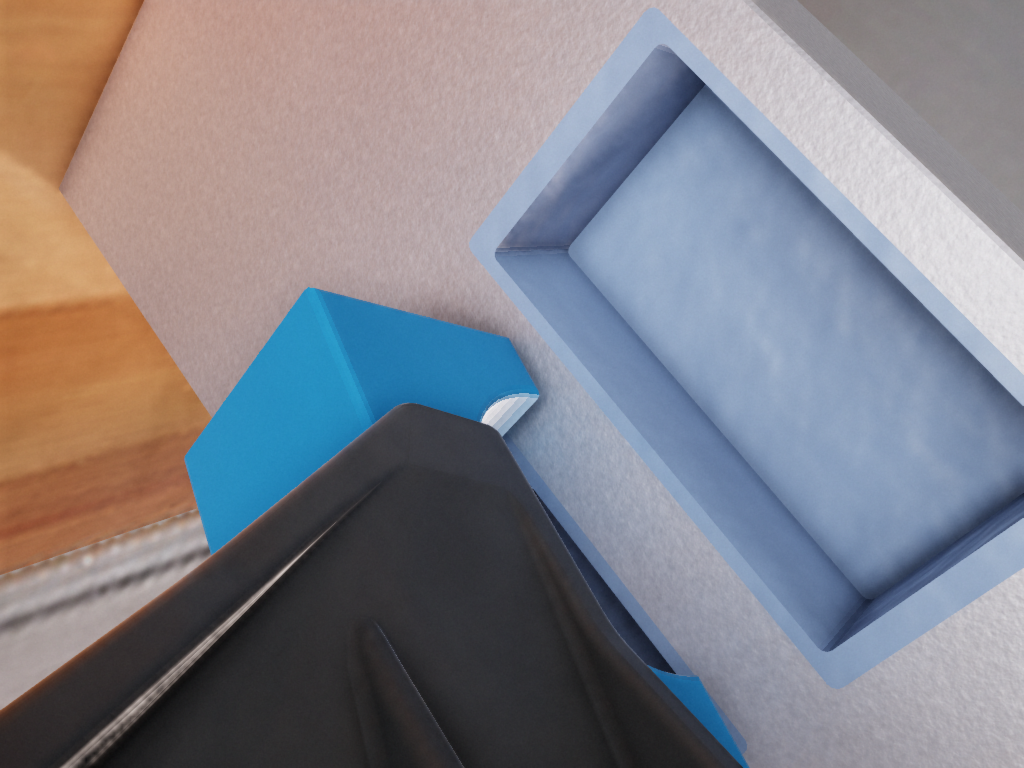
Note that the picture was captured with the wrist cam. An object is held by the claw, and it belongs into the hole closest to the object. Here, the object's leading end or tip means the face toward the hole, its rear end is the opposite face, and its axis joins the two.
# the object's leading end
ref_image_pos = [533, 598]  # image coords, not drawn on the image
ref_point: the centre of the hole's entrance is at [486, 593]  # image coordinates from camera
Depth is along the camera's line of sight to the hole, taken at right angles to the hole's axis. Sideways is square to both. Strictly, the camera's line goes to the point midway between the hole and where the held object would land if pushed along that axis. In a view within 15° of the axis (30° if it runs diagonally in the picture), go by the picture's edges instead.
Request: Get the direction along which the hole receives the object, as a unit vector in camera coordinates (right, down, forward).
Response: [0.56, -0.13, 0.82]
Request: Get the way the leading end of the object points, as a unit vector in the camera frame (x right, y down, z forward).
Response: [0.69, 0.14, 0.71]
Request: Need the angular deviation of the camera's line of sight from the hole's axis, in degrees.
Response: 41
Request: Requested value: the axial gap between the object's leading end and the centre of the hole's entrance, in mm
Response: 10.7
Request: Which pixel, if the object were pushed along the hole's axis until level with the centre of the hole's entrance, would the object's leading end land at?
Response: [578, 572]
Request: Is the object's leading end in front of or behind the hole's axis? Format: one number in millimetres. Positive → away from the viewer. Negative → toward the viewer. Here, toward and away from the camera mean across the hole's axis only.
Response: -15.3
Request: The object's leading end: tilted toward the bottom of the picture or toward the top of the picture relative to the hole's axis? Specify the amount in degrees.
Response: 19 degrees down
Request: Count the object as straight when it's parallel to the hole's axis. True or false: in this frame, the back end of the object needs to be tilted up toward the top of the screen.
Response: False
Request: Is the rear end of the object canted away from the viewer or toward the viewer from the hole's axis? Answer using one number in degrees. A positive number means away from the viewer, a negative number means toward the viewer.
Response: 1
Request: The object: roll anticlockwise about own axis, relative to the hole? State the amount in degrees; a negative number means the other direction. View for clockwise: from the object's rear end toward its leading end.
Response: 1
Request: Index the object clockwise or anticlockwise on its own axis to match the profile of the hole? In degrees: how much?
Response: 1 degree clockwise
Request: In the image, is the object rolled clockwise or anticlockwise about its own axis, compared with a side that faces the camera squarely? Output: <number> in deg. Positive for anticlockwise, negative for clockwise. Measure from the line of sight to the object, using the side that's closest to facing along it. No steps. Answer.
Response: 32
